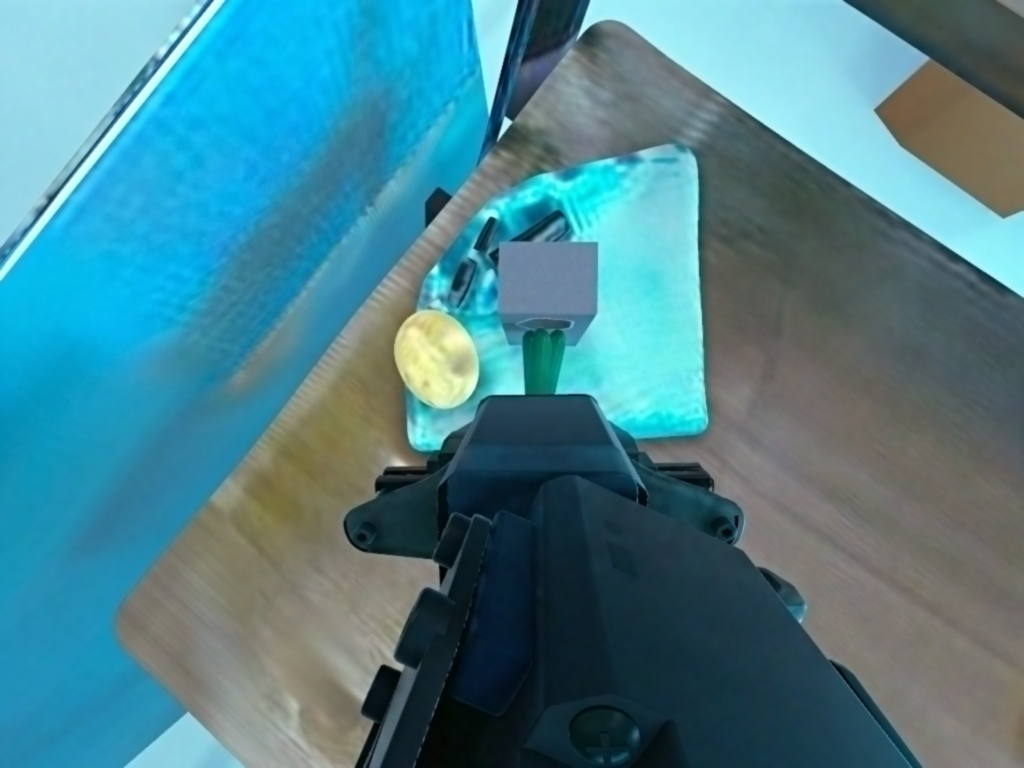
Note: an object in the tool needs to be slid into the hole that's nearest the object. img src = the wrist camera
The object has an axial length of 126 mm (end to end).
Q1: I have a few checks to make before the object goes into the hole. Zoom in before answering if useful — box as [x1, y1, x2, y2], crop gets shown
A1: [480, 300, 580, 400]
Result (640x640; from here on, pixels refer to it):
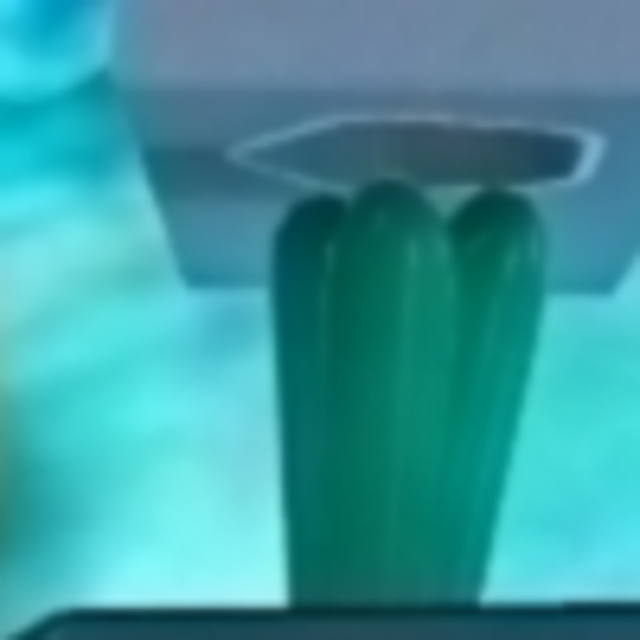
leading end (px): (419, 192)
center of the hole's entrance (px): (422, 157)
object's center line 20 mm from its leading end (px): (405, 512)
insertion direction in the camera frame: [0.03, -1.00, 0.07]
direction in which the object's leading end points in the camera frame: [0.05, -1.00, 0.07]
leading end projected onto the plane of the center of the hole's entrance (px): (420, 166)
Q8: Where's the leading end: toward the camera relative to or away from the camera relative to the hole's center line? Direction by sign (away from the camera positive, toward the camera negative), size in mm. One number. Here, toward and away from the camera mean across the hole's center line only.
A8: 2.7
